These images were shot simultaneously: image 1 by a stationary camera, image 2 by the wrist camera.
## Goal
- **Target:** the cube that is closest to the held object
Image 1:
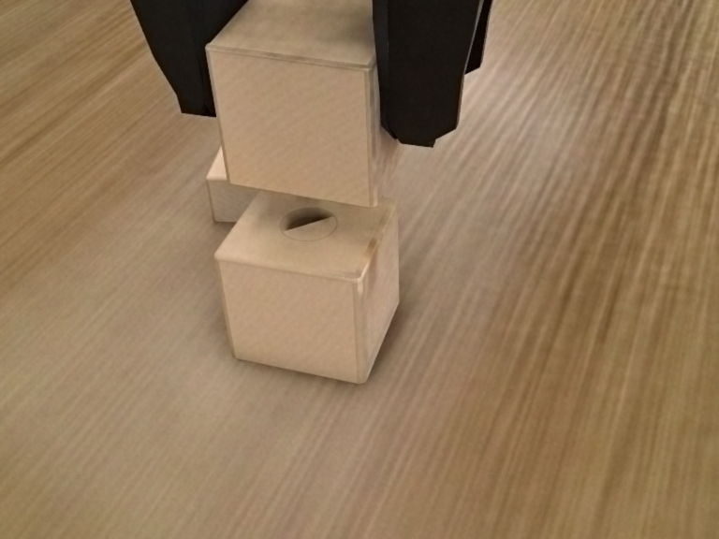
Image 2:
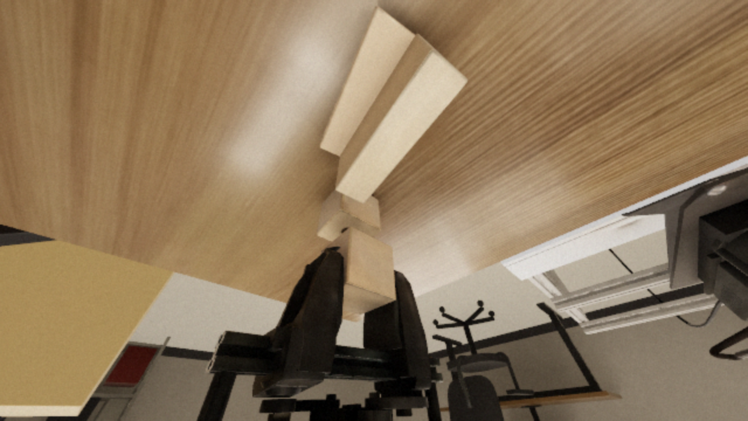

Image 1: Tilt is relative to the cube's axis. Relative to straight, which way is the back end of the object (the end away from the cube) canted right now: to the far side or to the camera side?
Camera side
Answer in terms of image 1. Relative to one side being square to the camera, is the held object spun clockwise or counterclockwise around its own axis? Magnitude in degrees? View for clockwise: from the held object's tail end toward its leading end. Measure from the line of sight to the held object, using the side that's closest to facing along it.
Clockwise, 23°
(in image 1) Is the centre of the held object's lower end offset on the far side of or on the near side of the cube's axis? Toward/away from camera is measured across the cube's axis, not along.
Far side
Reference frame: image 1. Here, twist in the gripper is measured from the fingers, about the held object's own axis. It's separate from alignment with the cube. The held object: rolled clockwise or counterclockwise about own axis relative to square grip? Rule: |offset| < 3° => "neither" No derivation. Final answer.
neither
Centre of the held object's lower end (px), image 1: (325,154)
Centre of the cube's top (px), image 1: (308,223)
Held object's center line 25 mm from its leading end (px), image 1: (316,41)
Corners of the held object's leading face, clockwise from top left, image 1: (283,106), (419,126), (375,211), (224,185)
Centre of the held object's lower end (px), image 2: (357,248)
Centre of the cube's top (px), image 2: (348,233)
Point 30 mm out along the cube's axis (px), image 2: (346,276)
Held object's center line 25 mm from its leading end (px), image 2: (355,291)
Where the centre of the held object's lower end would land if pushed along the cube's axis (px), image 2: (357,230)
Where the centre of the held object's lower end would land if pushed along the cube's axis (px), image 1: (330,211)
